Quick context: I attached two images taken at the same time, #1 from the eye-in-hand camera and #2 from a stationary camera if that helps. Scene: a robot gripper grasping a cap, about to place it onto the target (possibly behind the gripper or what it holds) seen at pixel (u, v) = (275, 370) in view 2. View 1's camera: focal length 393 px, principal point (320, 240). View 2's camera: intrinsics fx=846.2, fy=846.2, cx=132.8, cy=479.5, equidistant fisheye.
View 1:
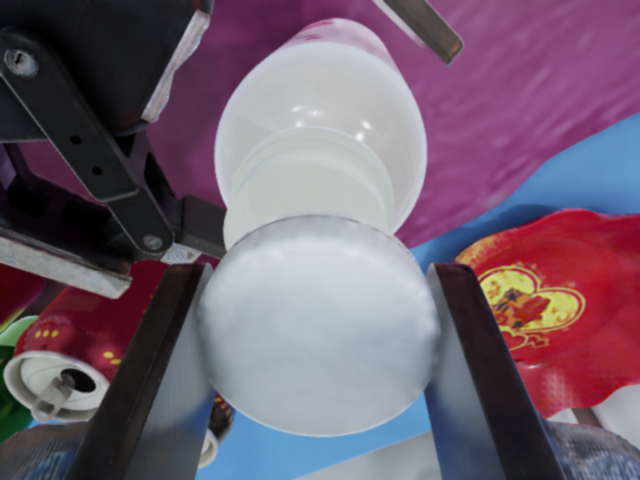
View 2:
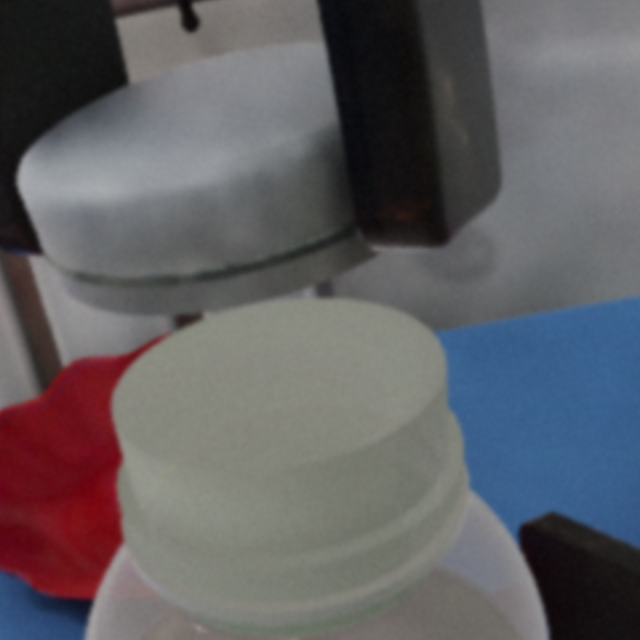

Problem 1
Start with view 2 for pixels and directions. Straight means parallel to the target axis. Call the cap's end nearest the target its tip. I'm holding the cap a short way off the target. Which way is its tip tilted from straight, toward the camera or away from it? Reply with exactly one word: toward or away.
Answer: away

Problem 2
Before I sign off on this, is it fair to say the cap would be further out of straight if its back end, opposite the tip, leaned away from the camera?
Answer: No

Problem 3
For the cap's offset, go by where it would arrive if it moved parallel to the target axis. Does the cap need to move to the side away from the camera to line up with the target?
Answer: No

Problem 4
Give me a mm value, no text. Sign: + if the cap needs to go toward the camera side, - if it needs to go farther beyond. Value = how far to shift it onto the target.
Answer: 5.9

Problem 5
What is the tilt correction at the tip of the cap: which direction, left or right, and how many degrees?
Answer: Left, 4°

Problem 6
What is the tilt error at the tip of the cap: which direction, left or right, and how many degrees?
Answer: Right, 4°
